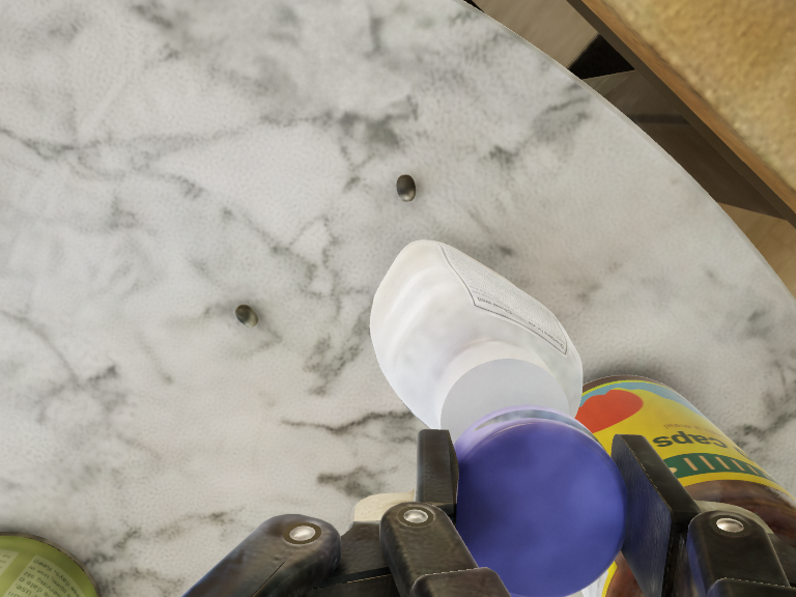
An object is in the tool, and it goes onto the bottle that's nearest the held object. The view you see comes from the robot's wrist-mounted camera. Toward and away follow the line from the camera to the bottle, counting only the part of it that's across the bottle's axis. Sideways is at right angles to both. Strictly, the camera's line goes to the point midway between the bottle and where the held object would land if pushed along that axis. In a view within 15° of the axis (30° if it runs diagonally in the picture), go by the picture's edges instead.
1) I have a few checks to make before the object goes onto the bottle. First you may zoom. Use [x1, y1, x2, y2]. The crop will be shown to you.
[370, 237, 730, 597]
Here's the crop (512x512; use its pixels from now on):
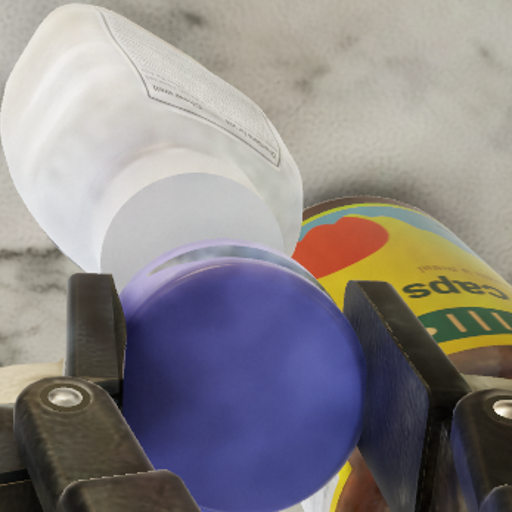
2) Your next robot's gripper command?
Tilt the object's back end 7.1° farther from the camera, pivoting on its leading end. Shift the object 1.6 mm right and 2.8 mm closer to the camera. Then slide it straight on.
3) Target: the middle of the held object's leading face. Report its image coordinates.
(222, 358)
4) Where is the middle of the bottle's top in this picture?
(192, 261)
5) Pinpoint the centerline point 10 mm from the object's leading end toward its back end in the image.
(233, 384)
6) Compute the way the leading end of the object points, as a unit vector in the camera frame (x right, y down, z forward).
[0.01, -0.12, 0.99]
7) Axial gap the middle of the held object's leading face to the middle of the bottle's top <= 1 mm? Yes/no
No
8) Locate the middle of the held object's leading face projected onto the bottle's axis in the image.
(226, 340)
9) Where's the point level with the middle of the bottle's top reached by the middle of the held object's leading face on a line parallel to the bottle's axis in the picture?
(190, 277)
